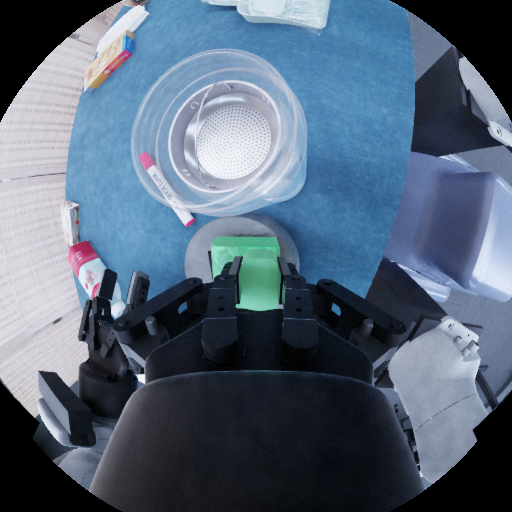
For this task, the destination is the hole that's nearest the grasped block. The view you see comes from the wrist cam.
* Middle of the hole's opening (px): [235, 277]
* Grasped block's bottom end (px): [246, 266]
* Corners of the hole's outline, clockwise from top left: [207, 250], [259, 249], [264, 304], [216, 301]
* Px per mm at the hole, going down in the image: 0.8
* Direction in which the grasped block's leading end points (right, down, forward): [0.02, -0.31, 0.95]
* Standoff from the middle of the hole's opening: 12.0 mm
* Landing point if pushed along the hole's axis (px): [249, 263]
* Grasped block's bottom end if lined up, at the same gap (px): [232, 282]
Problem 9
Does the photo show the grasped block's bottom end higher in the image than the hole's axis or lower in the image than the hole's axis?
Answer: Higher
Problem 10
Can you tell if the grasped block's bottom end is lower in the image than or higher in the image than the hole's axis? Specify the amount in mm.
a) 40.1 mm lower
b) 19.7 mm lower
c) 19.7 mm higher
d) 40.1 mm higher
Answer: c
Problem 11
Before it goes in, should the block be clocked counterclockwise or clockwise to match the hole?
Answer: counterclockwise
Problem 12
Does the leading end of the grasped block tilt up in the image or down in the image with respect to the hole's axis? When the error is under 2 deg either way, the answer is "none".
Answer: none
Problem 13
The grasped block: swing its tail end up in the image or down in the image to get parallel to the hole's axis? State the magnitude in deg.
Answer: 0 deg
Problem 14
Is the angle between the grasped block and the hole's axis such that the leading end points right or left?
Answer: Left
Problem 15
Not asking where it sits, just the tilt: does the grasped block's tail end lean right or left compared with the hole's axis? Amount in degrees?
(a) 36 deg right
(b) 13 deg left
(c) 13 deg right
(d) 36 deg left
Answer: c
